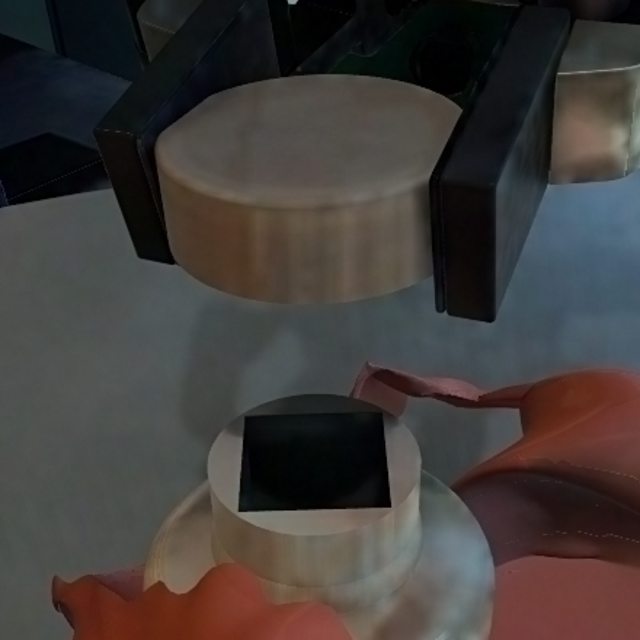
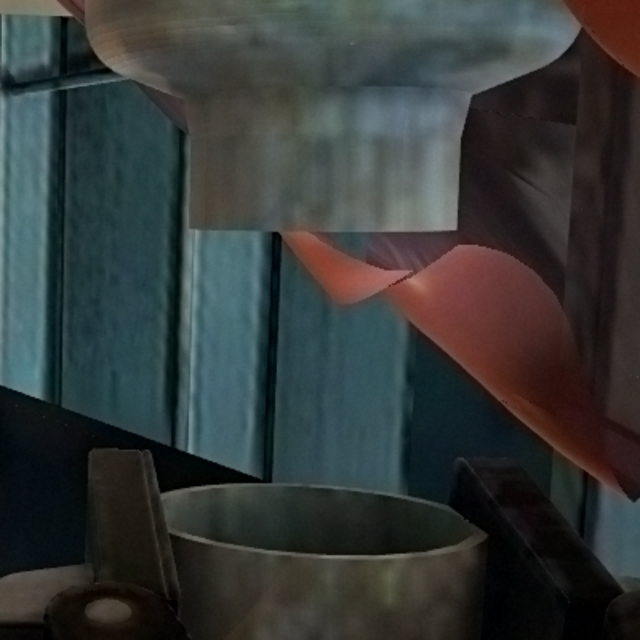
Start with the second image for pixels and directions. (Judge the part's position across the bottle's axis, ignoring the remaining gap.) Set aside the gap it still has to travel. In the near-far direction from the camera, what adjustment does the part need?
Move it farther from the camera.
